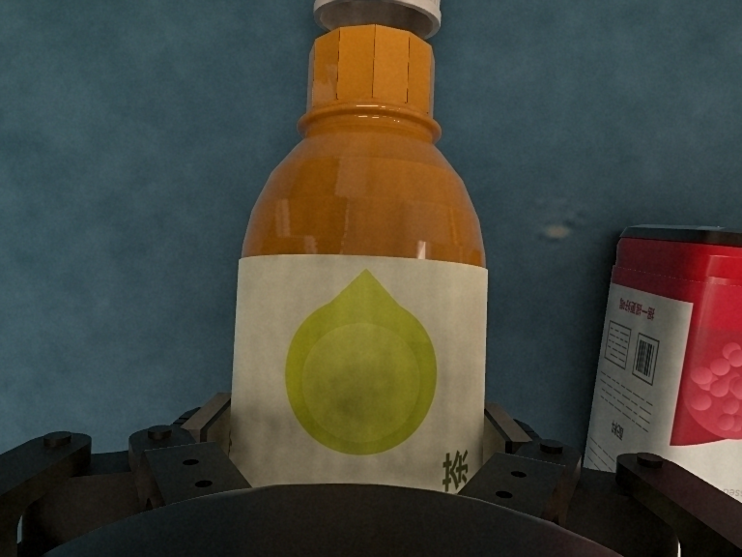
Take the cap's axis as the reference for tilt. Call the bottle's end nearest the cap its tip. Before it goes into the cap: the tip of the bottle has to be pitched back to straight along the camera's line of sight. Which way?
Toward the lens

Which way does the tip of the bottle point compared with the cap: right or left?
Left

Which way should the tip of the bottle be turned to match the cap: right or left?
Right

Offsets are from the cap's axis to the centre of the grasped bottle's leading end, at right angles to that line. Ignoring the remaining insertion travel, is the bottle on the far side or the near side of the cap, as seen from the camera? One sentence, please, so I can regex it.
It is on the near side.

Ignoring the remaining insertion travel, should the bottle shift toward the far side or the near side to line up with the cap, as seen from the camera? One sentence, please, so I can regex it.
It should shift toward the far side.
